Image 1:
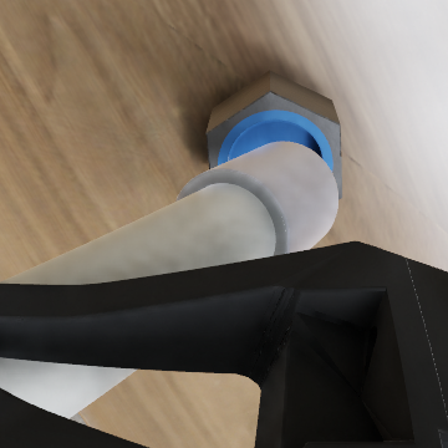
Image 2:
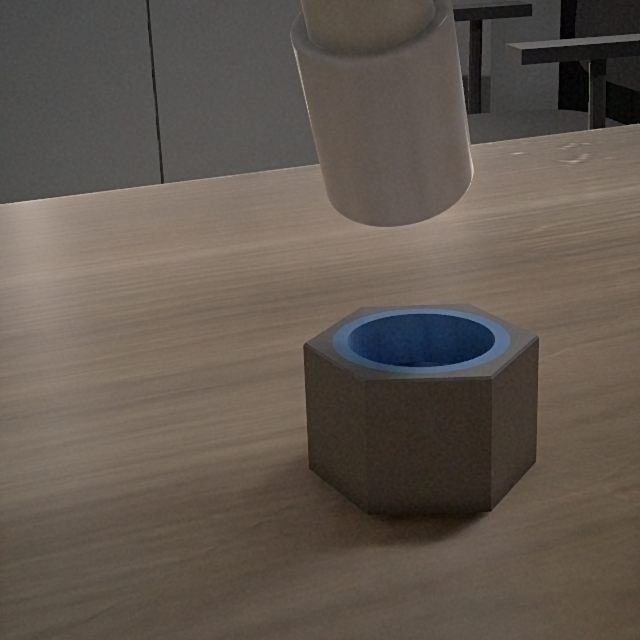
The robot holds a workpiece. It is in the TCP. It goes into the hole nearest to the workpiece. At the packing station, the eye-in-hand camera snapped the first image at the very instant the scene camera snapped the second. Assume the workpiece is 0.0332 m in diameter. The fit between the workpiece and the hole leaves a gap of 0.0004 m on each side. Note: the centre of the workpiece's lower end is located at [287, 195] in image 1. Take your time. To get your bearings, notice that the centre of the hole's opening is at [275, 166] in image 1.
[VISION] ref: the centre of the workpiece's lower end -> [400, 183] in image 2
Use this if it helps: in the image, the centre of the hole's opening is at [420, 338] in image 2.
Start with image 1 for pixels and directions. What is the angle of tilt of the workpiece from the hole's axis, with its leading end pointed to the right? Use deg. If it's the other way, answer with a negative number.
+22

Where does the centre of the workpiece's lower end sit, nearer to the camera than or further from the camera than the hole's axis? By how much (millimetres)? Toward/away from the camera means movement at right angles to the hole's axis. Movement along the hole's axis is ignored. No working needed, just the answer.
Nearer, 4 mm

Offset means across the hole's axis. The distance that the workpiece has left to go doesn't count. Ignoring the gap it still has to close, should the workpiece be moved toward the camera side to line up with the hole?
No

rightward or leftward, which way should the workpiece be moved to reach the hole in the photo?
leftward

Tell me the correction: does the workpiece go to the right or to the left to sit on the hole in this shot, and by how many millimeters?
To the left, 4 millimeters

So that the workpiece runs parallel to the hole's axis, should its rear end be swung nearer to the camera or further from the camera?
Further

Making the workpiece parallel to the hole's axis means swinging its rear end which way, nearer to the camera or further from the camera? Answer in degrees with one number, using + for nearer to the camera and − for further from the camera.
-9
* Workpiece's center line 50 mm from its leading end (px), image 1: [212, 243]
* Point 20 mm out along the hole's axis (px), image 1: [275, 187]
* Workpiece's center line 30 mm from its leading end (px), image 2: [379, 68]
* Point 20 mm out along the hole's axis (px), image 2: [419, 256]
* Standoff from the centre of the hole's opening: 36 mm
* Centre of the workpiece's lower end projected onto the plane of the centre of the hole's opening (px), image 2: [402, 333]
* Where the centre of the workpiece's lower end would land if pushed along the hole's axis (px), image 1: [285, 155]

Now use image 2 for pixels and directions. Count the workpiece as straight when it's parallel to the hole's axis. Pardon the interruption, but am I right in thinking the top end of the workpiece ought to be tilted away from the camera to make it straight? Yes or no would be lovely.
Yes

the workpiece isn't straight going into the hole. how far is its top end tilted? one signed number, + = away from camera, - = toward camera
-23°
